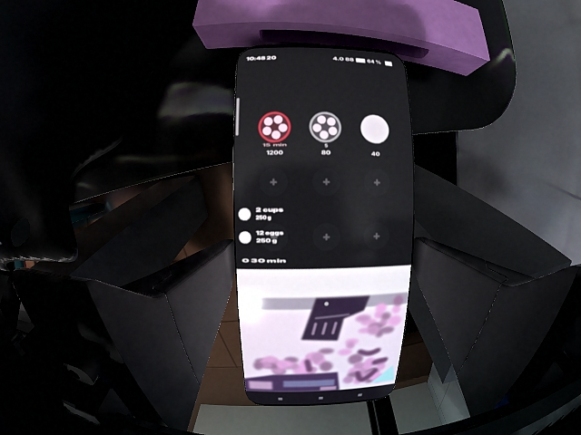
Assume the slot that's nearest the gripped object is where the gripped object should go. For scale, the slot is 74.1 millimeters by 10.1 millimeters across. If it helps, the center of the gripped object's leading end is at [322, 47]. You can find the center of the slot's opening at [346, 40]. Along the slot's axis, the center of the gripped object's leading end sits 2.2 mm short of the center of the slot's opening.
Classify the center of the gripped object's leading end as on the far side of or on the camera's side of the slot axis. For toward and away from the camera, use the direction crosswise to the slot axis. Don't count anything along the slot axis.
Far side

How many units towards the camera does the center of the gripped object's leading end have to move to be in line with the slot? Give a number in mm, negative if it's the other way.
3.0

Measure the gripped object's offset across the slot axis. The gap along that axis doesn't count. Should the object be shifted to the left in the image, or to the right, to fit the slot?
It should be shifted to the right.

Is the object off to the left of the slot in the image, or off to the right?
It's off to the left.

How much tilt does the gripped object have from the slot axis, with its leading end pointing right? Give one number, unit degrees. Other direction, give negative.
-3

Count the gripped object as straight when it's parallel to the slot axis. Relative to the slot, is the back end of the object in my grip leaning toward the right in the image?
Yes
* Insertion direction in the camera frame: [0.05, -1.00, -0.07]
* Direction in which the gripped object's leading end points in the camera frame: [-0.01, -1.00, -0.07]
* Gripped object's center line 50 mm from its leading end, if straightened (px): [319, 157]
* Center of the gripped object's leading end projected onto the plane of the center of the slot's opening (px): [322, 43]
